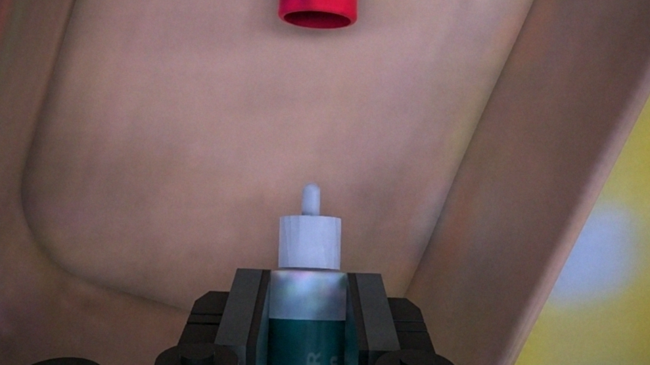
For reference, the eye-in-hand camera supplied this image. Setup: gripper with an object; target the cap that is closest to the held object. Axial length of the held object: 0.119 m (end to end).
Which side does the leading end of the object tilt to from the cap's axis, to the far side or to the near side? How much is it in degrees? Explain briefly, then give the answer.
If it were straight, the object would be seen about 87° from end-on
It's seen about 82° from end-on
Its rear end leans 87 - 82 = 5° to the near side, so its leading end points to the far side
=> Far side, 5°

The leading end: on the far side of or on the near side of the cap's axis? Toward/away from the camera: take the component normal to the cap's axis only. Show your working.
Leading end at (311, 182), cap at (317, 19)
Gap along the axis ≈ 33.2 mm
Pushed straight in, it lands at (319, 21)
Its miss has a component of 2.2 px to the far side
Scale that way ≈ 1.23 px/mm
Offset = 2.2 / 1.23 = 1.8 mm
=> Far side

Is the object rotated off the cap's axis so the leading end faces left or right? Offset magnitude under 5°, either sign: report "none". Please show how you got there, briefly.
Leading end at (311, 182)
30 mm back along its center line: (307, 332)
If it were straight, that would be at (304, 330)
The difference has a component of 3.0 px right
At about 4.99 px/mm, that's 3.0 / 4.99 = 0.6 mm
Its rear end leans asin(0.6 / 30) = 1° that way, so its leading end points left
=> none
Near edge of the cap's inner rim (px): (317, 10)
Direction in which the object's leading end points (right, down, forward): [0.02, -0.99, 0.13]
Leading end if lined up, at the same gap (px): (309, 182)
